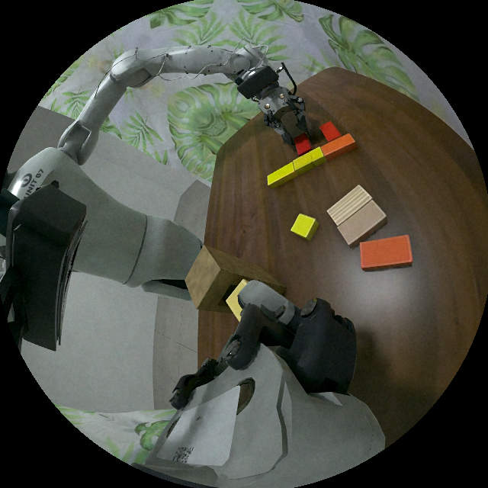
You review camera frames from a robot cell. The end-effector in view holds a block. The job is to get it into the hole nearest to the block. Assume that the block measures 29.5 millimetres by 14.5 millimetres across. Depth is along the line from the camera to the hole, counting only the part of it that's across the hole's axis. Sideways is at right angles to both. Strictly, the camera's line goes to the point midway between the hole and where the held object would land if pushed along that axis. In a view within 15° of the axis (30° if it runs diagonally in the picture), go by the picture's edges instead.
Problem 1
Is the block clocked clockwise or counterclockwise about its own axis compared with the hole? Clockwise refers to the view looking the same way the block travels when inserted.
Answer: Clockwise
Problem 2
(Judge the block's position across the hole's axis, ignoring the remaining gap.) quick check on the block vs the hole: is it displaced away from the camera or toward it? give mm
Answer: toward the camera, 10 mm
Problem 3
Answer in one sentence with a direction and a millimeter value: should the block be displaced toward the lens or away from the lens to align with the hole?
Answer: It should be displaced 10 mm away from the lens.
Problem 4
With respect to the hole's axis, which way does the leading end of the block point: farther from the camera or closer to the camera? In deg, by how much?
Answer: Farther, 1.8 deg
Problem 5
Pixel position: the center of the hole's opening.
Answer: (229, 296)
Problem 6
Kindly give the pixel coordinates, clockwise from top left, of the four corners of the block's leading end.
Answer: (243, 278), (252, 282), (234, 303), (225, 300)
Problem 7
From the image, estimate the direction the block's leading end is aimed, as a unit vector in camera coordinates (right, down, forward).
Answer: [-0.47, -0.40, 0.78]
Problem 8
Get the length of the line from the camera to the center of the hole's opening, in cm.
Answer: 19.0 cm
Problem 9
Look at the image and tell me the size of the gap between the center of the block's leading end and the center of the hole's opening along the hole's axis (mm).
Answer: 11 mm
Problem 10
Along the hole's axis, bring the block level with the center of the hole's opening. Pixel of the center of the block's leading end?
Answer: (233, 285)
